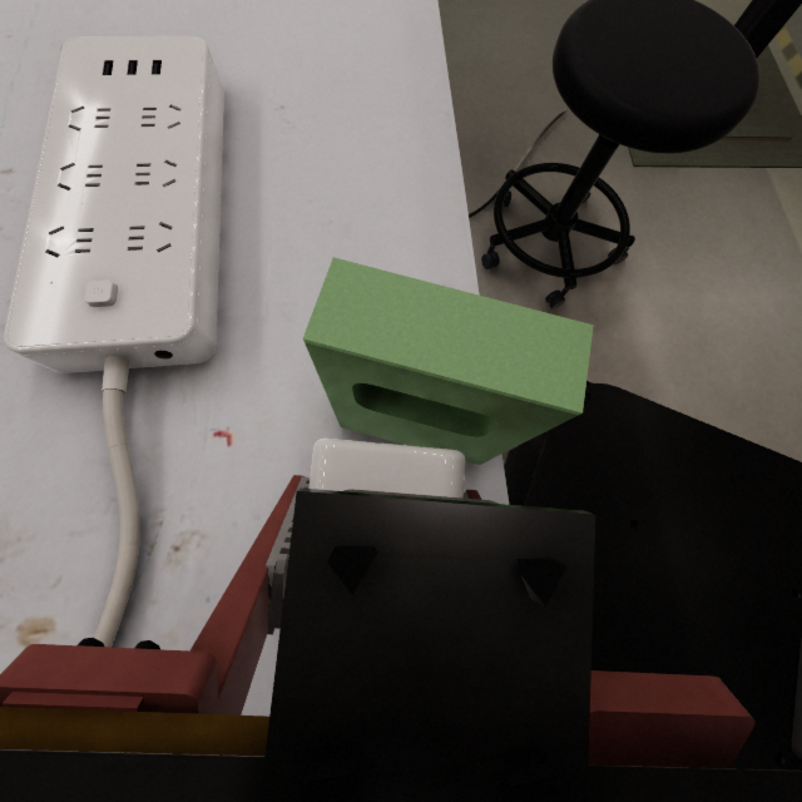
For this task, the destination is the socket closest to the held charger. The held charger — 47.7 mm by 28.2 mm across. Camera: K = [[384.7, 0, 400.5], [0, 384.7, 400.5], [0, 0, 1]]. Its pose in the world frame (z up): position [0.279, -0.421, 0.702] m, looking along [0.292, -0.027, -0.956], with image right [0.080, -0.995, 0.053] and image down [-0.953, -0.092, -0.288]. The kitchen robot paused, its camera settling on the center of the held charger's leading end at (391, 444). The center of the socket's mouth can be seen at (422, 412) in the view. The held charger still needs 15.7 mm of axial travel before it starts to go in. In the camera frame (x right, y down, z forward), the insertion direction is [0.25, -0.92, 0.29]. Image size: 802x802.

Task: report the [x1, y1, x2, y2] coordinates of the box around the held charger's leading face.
[310, 437, 468, 451]
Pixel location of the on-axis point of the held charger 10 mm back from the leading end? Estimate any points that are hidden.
(388, 474)
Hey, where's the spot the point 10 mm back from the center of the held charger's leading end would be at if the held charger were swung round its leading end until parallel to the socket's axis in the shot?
(382, 473)
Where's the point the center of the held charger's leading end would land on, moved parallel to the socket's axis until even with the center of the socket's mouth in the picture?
(403, 400)
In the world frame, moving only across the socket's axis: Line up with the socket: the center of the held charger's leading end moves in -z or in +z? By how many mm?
-z, 8 mm
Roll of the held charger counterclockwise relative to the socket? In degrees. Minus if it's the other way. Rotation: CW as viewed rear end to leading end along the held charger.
2
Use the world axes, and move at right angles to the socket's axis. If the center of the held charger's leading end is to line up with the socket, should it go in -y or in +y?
-y
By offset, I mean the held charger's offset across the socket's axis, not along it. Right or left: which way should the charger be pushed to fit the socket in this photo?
It should be pushed to the right.
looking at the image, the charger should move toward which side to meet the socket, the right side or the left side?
the right side
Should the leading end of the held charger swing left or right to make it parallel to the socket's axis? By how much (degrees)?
right, 10°
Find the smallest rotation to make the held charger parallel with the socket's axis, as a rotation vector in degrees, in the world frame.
[2, 11, -10]
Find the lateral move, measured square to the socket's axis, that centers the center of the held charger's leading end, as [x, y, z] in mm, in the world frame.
[-1.3, -7.5, -8.4]
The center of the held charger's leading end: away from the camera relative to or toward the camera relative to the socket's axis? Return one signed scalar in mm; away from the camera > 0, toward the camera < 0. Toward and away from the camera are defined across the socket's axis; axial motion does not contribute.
-9
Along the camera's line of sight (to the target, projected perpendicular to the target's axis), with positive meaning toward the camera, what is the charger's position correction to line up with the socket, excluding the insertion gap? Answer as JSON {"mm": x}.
{"mm": -9}
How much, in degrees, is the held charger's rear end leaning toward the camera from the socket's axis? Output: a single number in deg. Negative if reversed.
-11
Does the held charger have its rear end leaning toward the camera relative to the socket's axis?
no
